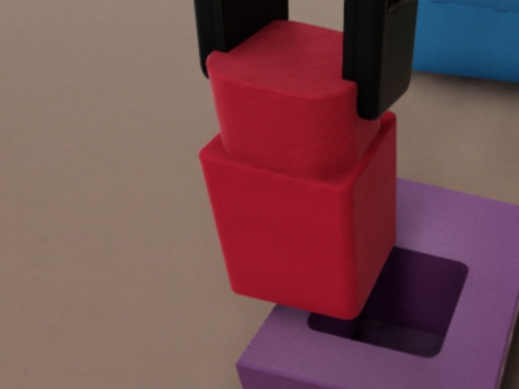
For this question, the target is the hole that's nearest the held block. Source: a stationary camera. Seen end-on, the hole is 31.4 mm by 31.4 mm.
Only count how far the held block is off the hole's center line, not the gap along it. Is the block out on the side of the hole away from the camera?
Yes
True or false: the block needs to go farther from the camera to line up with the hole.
False
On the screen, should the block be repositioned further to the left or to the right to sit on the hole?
It should be repositioned further to the right.
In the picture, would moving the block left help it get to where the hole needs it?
No
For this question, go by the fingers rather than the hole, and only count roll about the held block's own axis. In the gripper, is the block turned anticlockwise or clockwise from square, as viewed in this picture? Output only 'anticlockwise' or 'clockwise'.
anticlockwise
